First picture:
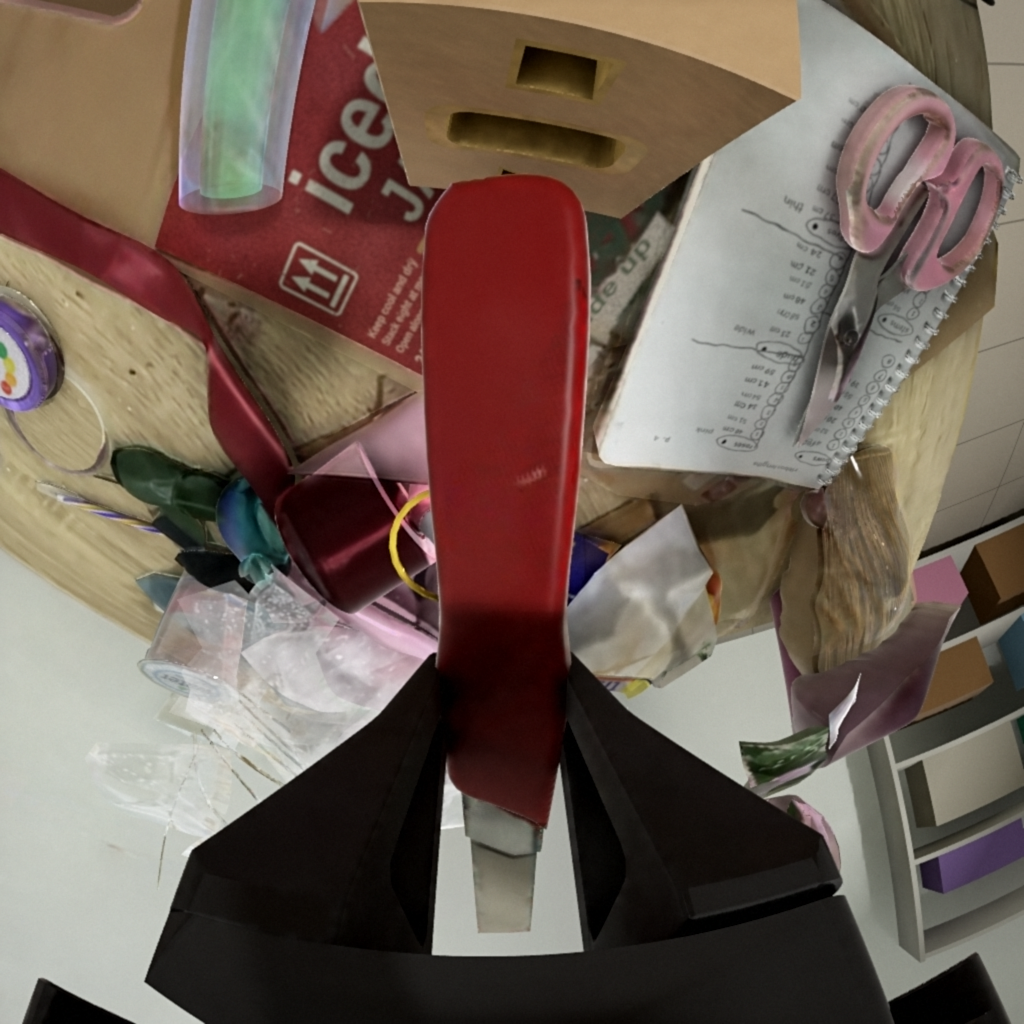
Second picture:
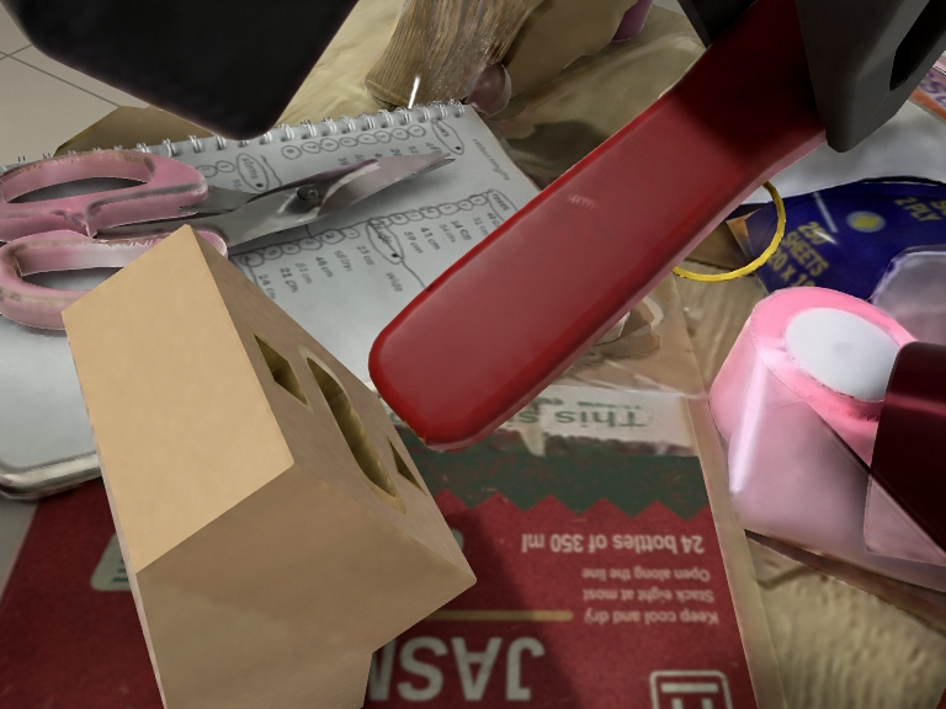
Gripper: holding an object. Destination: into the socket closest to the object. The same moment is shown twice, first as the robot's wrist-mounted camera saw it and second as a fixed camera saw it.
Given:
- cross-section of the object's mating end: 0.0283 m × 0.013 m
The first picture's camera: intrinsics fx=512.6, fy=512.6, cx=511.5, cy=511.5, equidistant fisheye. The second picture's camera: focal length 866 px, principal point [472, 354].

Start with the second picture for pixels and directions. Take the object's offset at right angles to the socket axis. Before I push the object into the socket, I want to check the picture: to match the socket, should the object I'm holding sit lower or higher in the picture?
higher

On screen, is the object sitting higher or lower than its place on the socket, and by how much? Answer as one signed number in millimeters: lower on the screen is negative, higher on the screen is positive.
-3 mm

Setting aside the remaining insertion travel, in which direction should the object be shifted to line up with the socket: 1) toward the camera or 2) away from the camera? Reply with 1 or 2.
2

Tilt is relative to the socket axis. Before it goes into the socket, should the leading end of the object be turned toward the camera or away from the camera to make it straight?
away

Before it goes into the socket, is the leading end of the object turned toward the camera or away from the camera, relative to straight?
toward

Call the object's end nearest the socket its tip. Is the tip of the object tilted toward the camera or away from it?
toward

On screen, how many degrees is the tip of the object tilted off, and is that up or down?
7°, down
